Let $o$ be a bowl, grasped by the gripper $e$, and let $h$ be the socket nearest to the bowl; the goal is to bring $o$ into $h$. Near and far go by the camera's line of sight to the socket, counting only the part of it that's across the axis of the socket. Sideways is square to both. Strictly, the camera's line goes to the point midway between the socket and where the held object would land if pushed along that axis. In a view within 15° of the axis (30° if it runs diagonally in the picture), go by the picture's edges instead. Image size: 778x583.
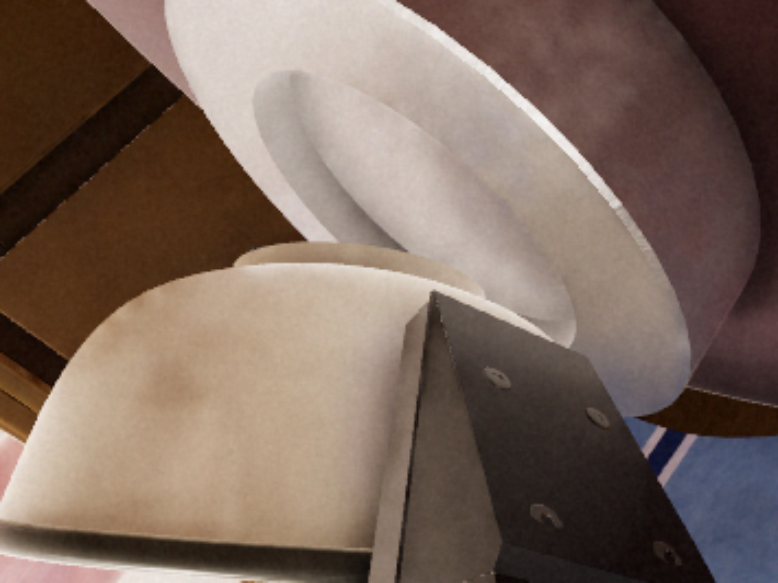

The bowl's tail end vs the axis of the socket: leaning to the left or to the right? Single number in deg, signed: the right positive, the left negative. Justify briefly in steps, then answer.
Leading end at (362, 291)
50 mm back along its center line: (328, 551)
If it were straight, that would be at (186, 497)
The difference has a component of 141.8 px to the right
At about 5.5 px/mm, that's 141.8 / 5.5 = 25.8 mm
Its tail end leans asin(25.8 / 50) = 31° that way, so its leading end points to the left
Answer: 31
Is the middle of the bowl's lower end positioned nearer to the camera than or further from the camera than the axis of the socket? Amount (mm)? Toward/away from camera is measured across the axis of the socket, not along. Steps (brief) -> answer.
Leading end at (362, 291), socket at (407, 234)
Gap along the axis ≈ 15.4 mm
Pushed straight in, it lands at (407, 237)
Its miss has a component of 2.7 px further from the camera
Scale that way ≈ 1.59 px/mm
Offset = 2.7 / 1.59 = 1.7 mm
Answer: further, 1.7 mm
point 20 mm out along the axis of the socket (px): (346, 304)
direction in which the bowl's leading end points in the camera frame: [0.06, -0.94, 0.34]
